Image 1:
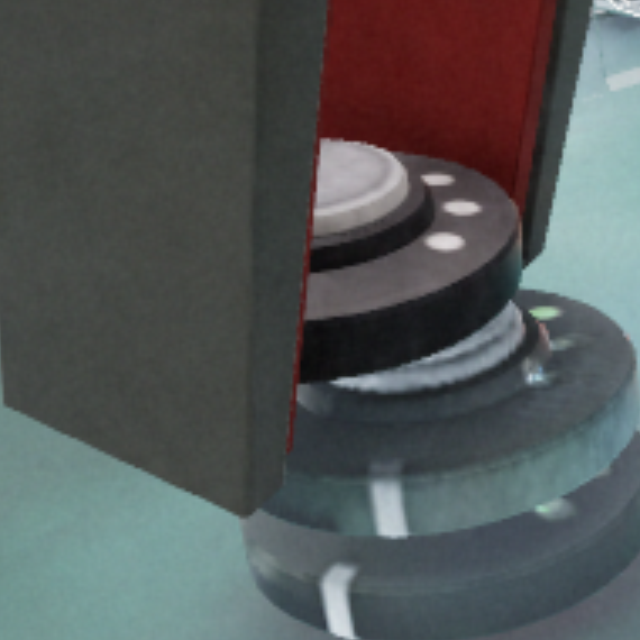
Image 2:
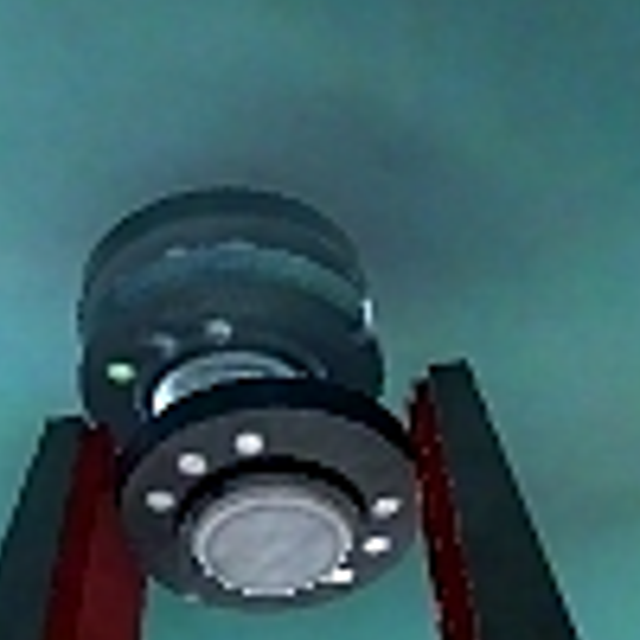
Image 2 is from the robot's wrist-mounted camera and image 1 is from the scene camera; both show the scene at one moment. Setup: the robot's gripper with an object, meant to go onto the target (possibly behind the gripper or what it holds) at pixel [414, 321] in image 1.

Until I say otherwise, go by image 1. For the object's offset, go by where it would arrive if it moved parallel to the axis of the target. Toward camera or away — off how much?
2.4 mm away from the camera.
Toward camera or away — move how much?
2.4 mm toward the camera.
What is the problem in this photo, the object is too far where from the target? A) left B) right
A
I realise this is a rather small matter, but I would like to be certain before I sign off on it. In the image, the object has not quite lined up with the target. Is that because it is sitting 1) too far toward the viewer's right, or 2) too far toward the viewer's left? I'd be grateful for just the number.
2
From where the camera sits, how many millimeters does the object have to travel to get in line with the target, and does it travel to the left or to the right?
8.2 mm, to the right
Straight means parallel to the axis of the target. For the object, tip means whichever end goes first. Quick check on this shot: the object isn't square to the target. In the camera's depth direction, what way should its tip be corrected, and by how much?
Toward the camera, 4°
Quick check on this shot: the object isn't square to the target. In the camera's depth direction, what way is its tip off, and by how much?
Away from the camera, 4°
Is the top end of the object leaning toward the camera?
Yes
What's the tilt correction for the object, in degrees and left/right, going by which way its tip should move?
4° right
